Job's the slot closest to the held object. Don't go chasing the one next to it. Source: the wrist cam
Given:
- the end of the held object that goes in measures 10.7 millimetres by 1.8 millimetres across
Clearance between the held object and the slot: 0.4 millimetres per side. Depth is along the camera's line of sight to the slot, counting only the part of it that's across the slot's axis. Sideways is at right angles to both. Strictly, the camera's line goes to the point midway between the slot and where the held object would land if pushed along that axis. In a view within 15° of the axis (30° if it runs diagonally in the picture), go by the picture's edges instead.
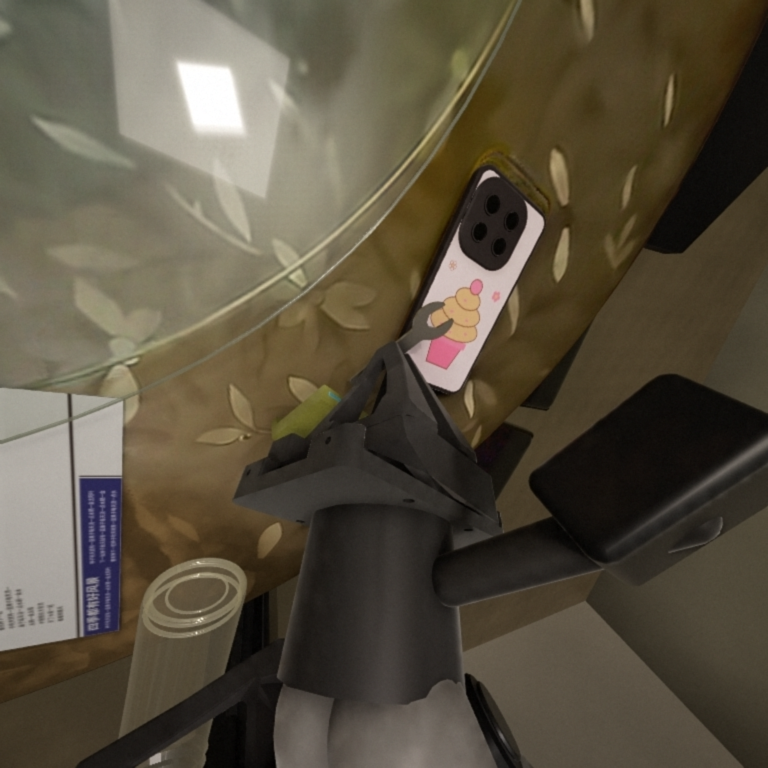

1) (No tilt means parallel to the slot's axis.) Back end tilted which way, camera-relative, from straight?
Away from the camera.
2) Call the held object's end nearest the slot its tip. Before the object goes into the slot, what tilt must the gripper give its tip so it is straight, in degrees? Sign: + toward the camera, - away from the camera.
-7°
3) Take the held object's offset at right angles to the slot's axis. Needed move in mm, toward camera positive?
8 mm
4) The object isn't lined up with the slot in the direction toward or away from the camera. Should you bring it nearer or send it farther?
Nearer
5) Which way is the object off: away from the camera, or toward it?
away
